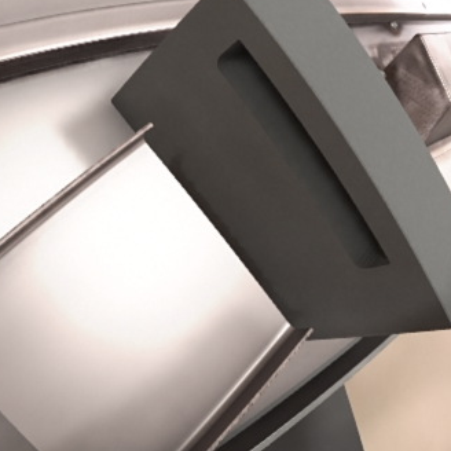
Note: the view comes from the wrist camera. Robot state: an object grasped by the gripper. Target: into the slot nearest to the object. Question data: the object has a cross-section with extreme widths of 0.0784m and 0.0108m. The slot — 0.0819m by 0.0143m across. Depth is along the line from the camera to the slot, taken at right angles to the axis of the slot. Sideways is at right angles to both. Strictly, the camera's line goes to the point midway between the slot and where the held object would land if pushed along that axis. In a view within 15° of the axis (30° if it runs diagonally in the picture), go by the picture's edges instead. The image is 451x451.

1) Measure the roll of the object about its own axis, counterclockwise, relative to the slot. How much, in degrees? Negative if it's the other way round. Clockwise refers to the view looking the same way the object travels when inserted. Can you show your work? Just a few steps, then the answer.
Across its leading end, its midline runs from [143, 129] to [302, 331]
Matched to the slot, that would run from [145, 127] to [300, 331]
So it's rolled about 2° counterclockwise
=> +2
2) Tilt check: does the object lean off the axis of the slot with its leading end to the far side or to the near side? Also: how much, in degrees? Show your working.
If it were straight, the object would be seen about 55° from end-on
It's seen about 60° from end-on
Its back end leans 60 - 55 = 5° to the far side, so its leading end points to the near side
=> Near side, 5 degrees
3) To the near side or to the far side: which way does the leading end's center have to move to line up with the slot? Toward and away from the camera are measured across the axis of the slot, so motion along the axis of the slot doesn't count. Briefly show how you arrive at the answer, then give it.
Leading end at [228, 233], slot at [306, 161]
Gap along the axis ≈ 28.4 mm
Pushed straight in, it lands at [279, 184]
Its miss has a component of 35.2 px to the far side
Scale that way ≈ 2.2 px/mm
Offset = 35.2 / 2.2 = 16.0 mm
=> Near side
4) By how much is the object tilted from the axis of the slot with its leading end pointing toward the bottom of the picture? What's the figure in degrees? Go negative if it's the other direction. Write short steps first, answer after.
Leading end at [228, 233]
50 mm back along its center line: [107, 351]
If it were straight, that would be at [109, 349]
The difference has a component of 0.1 px toward the bottom of the picture
At about 3.92 px/mm, that's 0.1 / 3.92 = 0.0 mm
Its back end leans asin(0.0 / 50) = 0° that way
=> 0
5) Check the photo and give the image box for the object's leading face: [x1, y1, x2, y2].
[141, 122, 309, 331]
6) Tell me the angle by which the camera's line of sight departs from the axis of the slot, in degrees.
43 degrees
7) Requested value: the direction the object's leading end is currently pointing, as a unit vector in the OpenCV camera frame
[0.68, -0.64, 0.36]
